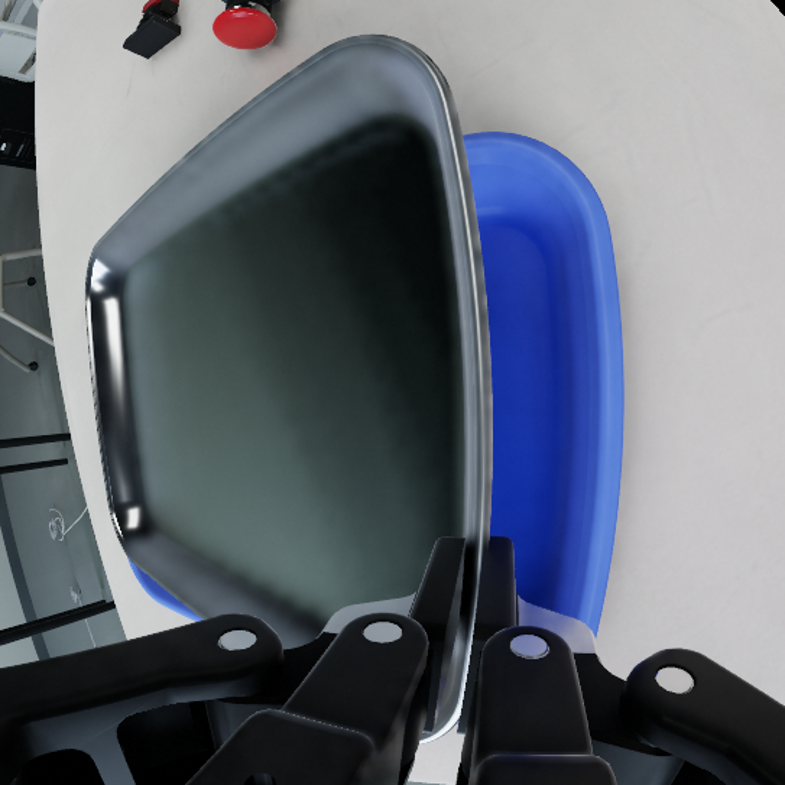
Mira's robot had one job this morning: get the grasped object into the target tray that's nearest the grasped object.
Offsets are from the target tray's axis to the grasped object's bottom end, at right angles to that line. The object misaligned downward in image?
No
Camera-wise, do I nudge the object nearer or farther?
farther
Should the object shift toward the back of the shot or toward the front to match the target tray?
Toward the back
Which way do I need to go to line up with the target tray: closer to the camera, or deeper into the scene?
Deeper into the scene.
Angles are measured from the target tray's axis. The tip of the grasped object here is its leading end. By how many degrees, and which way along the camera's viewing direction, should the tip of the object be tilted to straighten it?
11° away from the camera
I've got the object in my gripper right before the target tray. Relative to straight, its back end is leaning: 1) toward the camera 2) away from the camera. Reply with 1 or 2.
2
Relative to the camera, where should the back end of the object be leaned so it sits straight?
Toward the camera
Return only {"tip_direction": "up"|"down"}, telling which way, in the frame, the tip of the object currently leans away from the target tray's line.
{"tip_direction": "up"}
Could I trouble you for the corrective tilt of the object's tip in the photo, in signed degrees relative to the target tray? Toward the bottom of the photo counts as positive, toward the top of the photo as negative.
+4°
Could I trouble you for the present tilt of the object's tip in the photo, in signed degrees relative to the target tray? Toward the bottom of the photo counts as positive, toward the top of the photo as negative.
-4°
